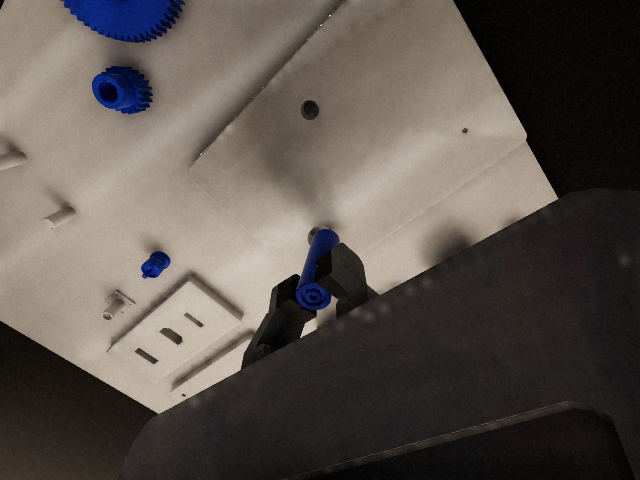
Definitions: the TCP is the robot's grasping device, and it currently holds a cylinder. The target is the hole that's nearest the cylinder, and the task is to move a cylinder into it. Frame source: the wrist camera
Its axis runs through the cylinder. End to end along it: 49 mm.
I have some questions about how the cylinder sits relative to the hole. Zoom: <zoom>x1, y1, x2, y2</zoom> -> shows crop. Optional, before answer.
<zoom>260, 200, 380, 320</zoom>
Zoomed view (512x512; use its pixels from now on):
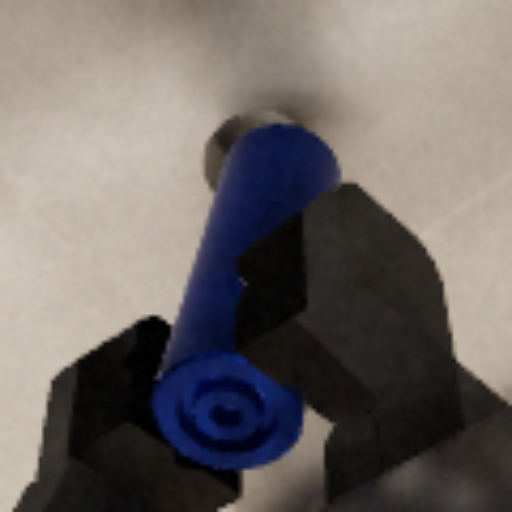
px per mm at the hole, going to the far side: 6.1
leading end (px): (282, 174)

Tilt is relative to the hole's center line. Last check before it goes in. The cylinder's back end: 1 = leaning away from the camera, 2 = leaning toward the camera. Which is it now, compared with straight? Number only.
1
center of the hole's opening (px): (261, 165)
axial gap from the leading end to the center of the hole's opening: 8.5 mm
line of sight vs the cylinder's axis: 32 deg

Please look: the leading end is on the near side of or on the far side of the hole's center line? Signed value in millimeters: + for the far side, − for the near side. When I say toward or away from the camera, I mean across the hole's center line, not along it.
-3.4

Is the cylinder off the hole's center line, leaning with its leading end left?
no
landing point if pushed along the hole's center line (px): (284, 145)
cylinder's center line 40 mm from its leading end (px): (239, 359)
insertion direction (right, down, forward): [0.05, -0.47, 0.88]
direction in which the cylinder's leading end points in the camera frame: [0.14, -0.51, 0.85]

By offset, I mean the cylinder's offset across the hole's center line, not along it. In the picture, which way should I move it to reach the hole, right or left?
left

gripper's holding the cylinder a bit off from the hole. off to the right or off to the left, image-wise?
to the right
